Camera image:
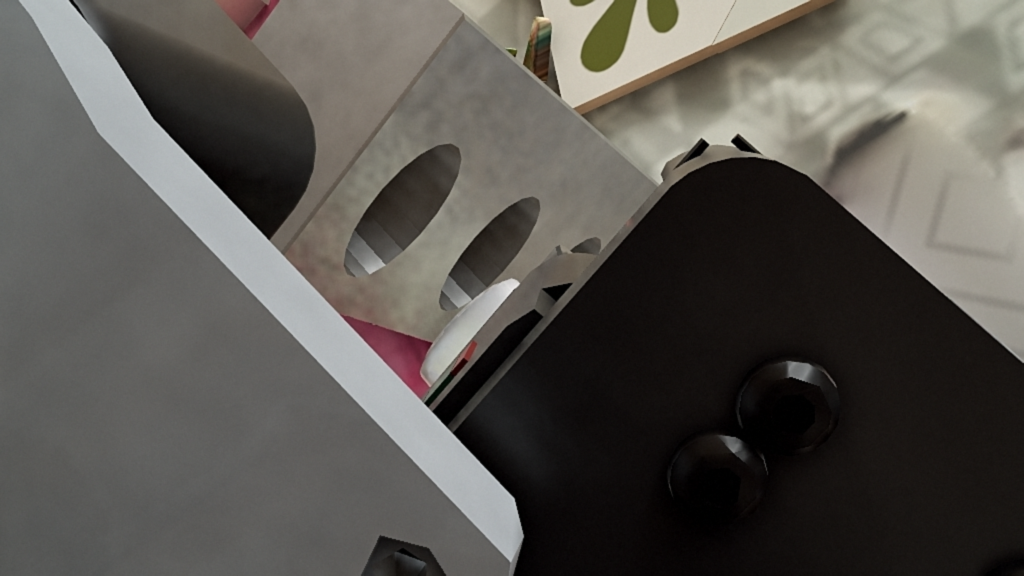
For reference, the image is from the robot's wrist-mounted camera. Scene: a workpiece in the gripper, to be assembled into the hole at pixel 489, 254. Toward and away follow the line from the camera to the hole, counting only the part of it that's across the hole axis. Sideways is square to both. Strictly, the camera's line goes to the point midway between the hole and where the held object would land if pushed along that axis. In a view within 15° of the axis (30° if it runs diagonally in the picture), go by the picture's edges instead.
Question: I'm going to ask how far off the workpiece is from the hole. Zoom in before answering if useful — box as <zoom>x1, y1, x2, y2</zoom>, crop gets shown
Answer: <zoom>290, 160, 640, 510</zoom>
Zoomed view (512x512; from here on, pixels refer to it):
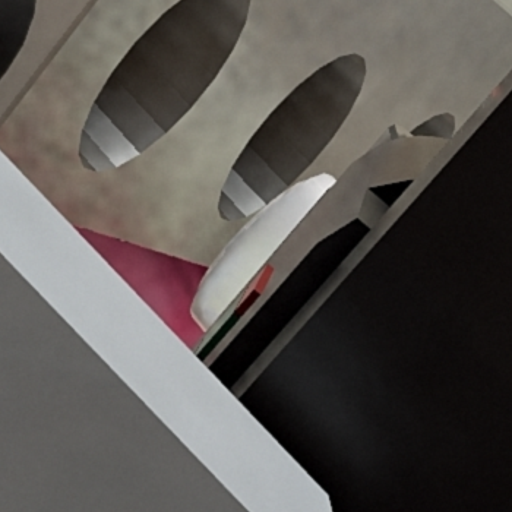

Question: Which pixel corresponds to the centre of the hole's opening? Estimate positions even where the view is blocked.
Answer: (292, 138)

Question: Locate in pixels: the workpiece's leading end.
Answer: (254, 239)

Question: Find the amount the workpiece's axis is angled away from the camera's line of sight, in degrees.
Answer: 68

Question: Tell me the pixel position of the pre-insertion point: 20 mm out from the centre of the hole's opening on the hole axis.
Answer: (393, 240)

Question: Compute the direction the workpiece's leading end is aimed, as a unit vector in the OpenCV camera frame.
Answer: [-0.63, -0.68, 0.37]

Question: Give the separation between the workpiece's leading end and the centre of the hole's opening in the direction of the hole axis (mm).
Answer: 3.3

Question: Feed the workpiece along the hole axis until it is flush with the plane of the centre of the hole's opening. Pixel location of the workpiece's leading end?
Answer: (239, 222)

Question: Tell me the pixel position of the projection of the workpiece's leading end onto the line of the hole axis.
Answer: (308, 155)

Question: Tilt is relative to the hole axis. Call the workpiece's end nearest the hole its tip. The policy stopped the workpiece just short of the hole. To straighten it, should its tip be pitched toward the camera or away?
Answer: Its tip should be pitched away from the camera.

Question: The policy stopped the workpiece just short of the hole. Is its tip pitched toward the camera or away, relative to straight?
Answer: Its tip is pitched toward the camera.

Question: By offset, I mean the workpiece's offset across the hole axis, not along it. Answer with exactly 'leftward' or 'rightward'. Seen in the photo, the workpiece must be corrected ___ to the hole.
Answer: rightward

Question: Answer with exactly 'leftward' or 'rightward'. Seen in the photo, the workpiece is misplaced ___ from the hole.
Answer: leftward

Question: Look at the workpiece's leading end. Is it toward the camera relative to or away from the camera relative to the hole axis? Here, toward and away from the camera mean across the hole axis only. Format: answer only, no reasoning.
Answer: Away

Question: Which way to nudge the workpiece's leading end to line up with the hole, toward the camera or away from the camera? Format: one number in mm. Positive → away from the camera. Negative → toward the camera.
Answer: -5.5
